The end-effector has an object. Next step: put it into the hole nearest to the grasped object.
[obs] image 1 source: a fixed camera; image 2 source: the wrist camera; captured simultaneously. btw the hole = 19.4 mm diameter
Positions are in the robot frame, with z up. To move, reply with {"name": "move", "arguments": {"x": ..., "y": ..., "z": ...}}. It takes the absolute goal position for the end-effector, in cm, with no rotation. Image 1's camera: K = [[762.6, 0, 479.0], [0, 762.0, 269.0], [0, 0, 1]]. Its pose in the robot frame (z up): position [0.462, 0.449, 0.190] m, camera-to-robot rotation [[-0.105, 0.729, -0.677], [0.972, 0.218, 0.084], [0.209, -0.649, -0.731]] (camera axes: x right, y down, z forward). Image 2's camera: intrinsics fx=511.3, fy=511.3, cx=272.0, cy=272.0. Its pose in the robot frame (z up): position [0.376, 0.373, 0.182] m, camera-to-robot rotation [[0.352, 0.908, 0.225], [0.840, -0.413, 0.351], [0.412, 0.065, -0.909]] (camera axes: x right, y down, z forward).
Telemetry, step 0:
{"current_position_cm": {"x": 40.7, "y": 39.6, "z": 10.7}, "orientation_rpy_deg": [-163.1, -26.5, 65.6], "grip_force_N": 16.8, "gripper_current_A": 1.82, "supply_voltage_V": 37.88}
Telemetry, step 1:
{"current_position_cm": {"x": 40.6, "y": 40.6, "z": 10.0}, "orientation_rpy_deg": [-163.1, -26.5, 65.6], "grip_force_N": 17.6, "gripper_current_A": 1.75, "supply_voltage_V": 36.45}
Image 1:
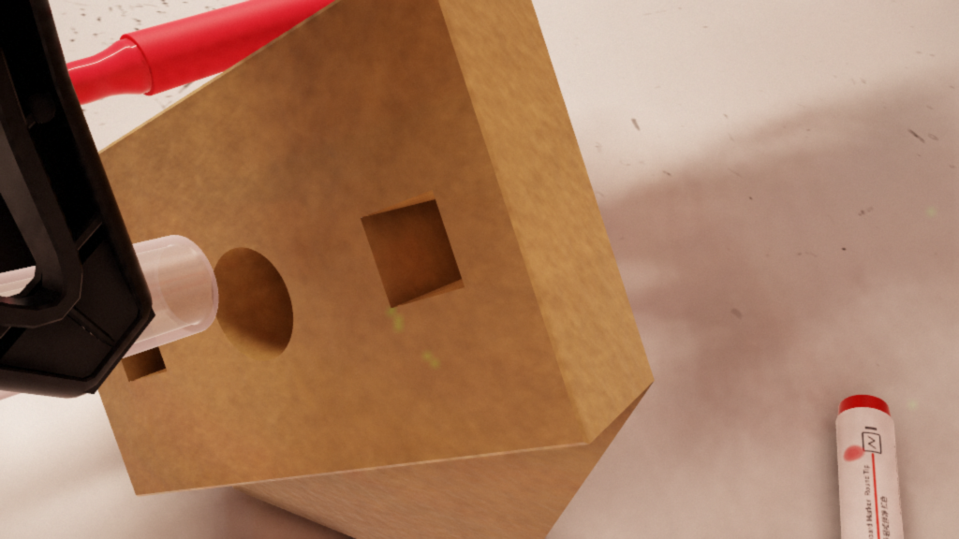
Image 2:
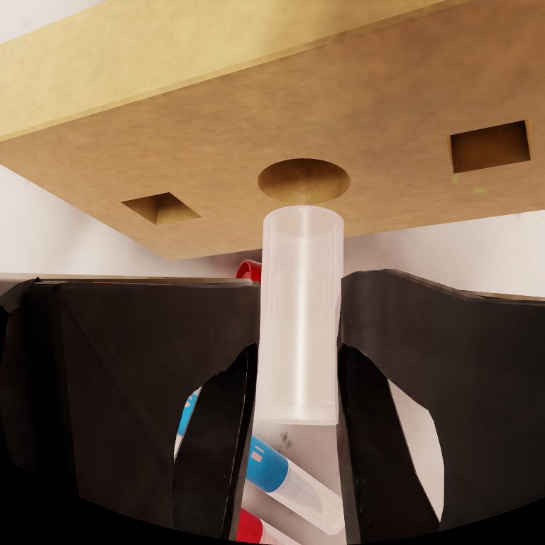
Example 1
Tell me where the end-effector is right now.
{"x": 40.6, "y": 40.6, "z": 10.0}
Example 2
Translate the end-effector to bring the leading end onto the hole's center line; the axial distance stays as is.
{"name": "move", "arguments": {"x": 40.9, "y": 40.7, "z": 9.5}}
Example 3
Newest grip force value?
17.6 N
